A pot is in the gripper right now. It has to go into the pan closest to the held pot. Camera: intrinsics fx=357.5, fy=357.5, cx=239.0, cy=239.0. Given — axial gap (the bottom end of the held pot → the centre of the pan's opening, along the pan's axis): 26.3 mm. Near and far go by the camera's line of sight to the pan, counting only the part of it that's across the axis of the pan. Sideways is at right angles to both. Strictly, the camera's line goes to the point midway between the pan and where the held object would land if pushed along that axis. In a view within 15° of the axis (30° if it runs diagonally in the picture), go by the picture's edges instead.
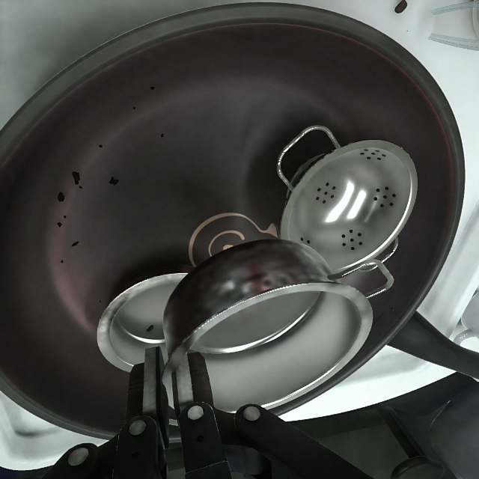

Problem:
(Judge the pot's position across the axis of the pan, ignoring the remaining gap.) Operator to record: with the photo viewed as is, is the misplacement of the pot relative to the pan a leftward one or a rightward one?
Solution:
Leftward

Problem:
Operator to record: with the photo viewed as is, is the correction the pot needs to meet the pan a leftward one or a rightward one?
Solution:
Rightward

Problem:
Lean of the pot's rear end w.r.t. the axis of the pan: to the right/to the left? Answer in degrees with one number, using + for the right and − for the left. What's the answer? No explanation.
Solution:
-3

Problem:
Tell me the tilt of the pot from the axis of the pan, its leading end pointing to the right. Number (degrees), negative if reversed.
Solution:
3

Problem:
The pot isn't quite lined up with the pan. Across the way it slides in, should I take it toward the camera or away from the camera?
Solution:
away

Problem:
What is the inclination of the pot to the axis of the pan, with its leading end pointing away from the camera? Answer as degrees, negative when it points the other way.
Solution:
-6

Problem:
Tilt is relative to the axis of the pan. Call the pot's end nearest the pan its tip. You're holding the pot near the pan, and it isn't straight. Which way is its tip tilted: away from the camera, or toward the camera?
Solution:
toward
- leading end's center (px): (247, 300)
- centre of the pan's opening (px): (253, 297)
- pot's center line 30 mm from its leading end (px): (268, 349)
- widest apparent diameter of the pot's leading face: 165 px
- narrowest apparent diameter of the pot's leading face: 100 px
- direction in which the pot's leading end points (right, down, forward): [-0.30, -0.63, 0.72]
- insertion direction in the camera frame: [-0.31, -0.53, 0.79]
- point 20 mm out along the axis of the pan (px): (265, 319)
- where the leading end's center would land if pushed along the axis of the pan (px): (232, 270)
